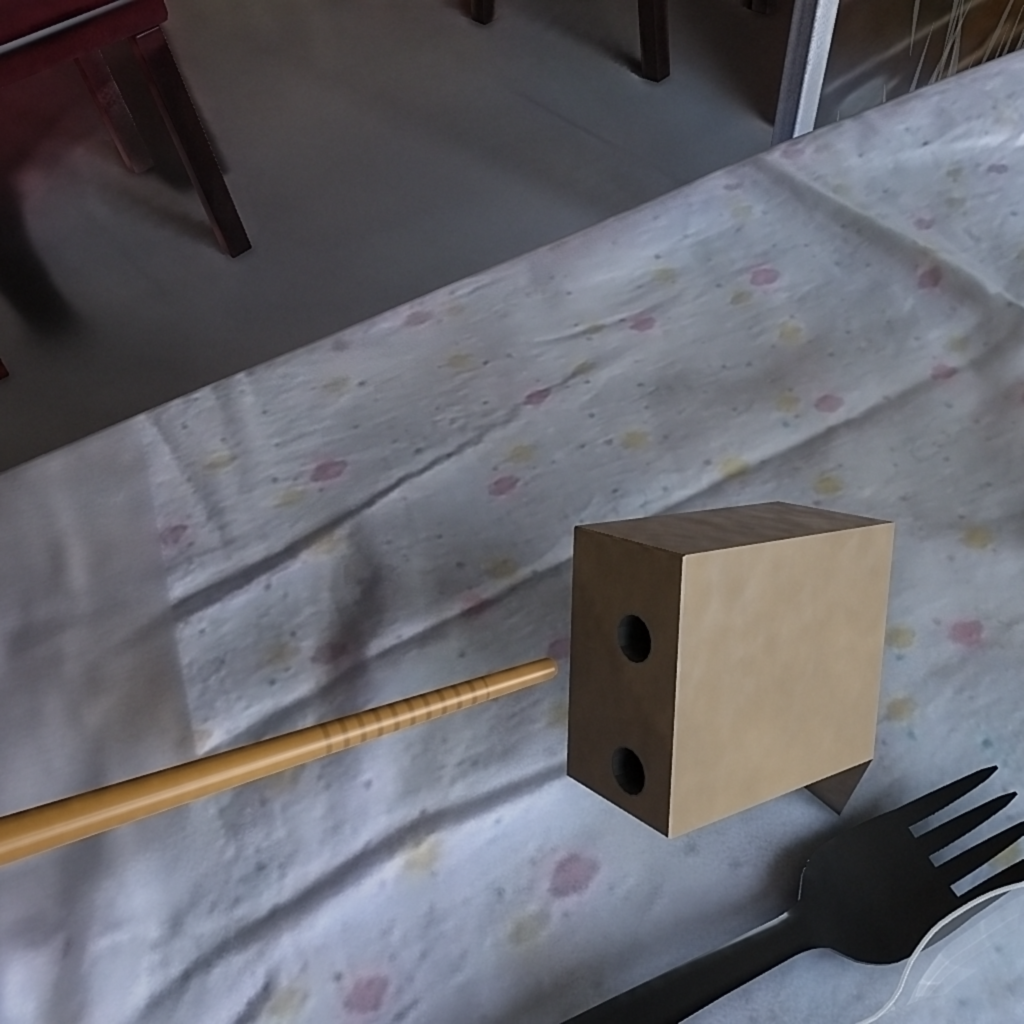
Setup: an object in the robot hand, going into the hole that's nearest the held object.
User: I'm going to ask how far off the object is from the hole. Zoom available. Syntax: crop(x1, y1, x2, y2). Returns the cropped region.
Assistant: crop(350, 460, 700, 810)
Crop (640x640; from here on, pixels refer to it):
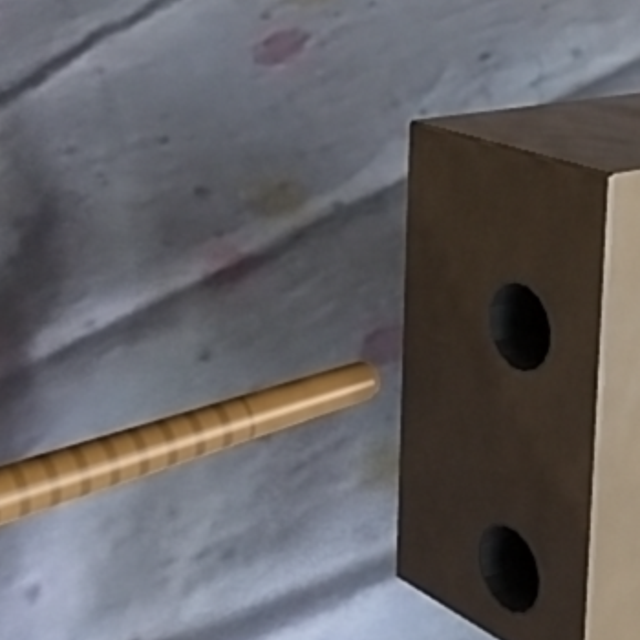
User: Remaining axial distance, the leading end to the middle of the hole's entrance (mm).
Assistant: 14.3 mm
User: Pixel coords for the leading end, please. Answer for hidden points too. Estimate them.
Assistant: [375, 375]
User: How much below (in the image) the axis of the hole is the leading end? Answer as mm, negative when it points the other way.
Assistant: 1.5
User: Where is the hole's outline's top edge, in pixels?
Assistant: [508, 282]
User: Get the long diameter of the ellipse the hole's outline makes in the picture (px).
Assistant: 89 px
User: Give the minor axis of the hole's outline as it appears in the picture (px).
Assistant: 58 px
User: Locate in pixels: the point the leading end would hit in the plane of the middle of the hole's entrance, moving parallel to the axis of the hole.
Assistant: [491, 349]
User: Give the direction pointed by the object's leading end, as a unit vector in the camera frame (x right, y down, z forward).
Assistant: [0.86, -0.18, 0.48]
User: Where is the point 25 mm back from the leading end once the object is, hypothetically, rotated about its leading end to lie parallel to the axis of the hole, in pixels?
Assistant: [143, 428]
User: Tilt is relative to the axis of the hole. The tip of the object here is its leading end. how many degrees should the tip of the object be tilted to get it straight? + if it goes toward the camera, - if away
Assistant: -6°
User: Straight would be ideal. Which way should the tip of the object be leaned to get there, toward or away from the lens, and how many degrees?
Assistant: Away from the lens, 6°
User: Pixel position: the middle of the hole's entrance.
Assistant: [519, 326]
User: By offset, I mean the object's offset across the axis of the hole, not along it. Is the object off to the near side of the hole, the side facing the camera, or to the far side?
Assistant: far
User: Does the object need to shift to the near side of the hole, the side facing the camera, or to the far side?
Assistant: near
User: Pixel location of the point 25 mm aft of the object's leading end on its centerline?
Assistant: [135, 452]
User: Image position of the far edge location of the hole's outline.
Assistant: [491, 333]
